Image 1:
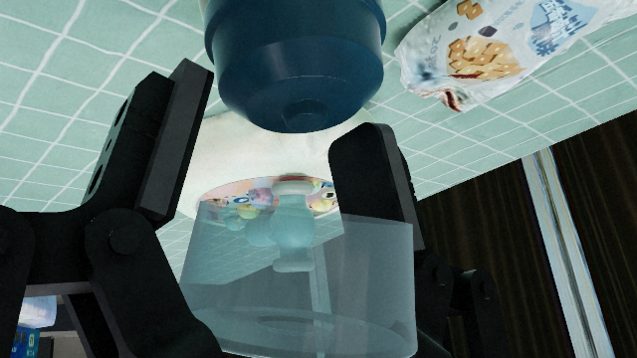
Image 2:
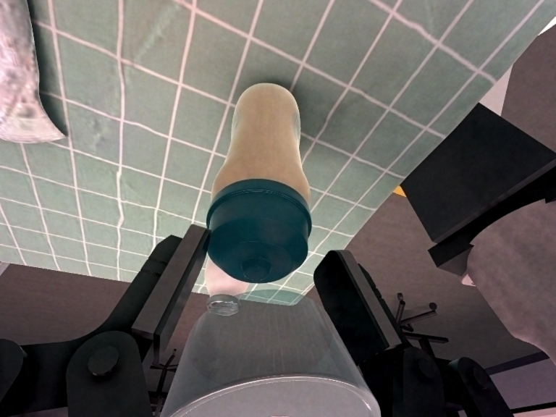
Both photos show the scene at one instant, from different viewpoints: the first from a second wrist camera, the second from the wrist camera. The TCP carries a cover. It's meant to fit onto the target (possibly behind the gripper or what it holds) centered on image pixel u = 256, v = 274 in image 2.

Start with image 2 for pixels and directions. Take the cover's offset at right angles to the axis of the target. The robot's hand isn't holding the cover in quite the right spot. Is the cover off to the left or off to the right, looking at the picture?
It's off to the right.
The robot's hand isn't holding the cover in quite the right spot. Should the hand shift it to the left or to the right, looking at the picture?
It should shift it to the left.
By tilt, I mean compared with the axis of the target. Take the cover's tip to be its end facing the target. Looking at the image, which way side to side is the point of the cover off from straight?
Left
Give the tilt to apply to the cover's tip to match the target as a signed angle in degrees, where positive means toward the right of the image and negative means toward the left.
+6°
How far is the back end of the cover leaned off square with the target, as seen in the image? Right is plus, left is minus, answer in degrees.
6°
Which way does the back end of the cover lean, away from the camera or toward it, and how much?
Toward the camera, 19 degrees.
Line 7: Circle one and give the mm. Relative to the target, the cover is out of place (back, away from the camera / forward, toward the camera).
Back, away from the camera, 2 mm
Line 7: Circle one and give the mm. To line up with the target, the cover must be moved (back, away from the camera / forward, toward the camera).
Forward, toward the camera, 2 mm
